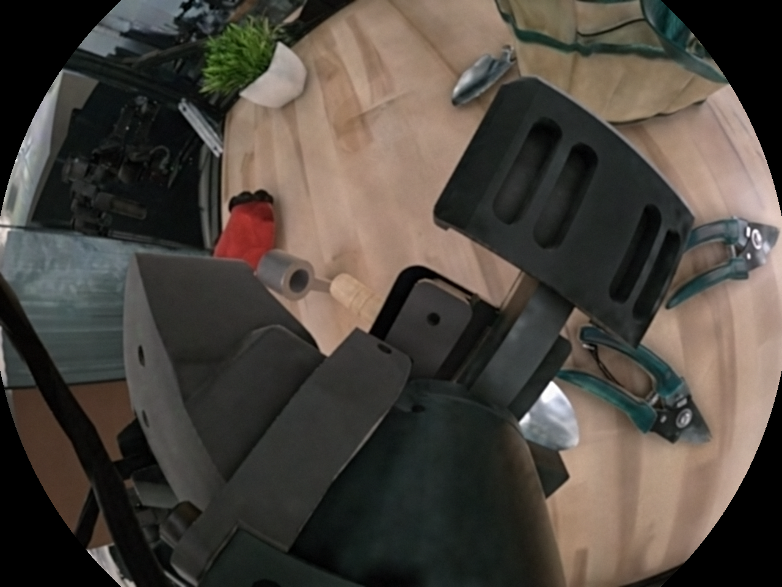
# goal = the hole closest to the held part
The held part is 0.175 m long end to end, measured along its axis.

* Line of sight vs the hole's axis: 45 degrees
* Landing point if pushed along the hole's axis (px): (305, 269)
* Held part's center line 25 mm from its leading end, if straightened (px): (368, 296)
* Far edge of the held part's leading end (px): (342, 285)
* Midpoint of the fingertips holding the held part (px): (432, 346)
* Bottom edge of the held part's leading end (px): (330, 292)
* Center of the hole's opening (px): (299, 281)

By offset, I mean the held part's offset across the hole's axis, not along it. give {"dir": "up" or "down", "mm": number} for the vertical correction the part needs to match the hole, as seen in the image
{"dir": "down", "mm": 9}

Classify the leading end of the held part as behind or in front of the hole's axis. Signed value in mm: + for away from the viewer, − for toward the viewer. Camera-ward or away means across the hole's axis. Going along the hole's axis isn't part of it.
1

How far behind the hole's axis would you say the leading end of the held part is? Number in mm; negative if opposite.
1

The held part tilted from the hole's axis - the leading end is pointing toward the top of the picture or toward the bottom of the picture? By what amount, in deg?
11 degrees up

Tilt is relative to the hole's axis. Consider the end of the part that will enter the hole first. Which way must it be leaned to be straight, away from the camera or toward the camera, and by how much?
Away from the camera, 7°

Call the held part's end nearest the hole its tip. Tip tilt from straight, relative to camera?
7° toward the camera.
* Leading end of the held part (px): (337, 282)
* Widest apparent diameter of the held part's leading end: 23 px
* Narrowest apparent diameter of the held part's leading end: 12 px
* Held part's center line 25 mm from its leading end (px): (366, 304)
